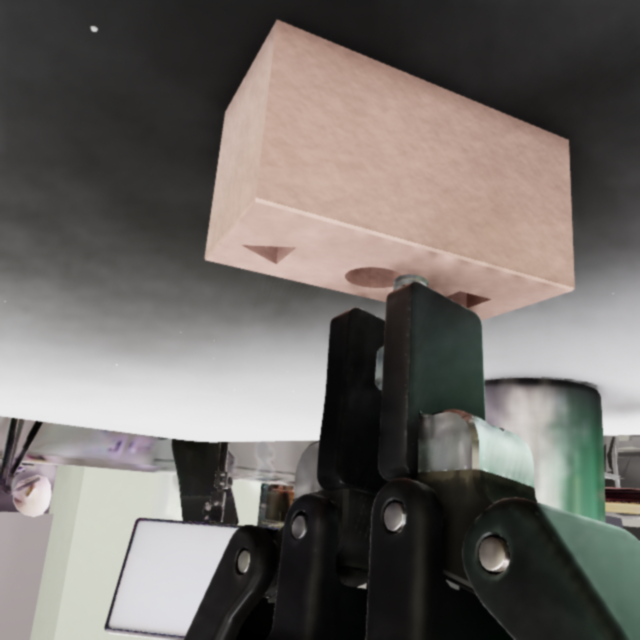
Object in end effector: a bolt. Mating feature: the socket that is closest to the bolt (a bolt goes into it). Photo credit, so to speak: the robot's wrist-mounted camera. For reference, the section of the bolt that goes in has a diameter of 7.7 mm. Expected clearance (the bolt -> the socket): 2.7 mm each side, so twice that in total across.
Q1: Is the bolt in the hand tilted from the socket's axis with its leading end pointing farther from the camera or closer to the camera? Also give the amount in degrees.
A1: farther, 10°

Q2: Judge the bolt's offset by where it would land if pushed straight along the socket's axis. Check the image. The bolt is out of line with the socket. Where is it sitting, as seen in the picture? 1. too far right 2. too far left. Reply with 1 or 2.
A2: 1

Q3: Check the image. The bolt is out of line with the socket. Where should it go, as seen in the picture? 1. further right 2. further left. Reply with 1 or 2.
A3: 2

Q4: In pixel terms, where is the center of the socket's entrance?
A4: [374, 278]

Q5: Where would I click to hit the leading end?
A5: [410, 283]

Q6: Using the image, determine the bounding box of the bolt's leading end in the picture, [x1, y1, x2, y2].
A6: [393, 274, 428, 291]

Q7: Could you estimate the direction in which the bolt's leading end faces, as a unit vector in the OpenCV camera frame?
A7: [0.11, -0.90, 0.43]

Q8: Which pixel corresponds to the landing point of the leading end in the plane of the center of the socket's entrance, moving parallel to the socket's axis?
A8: [411, 280]
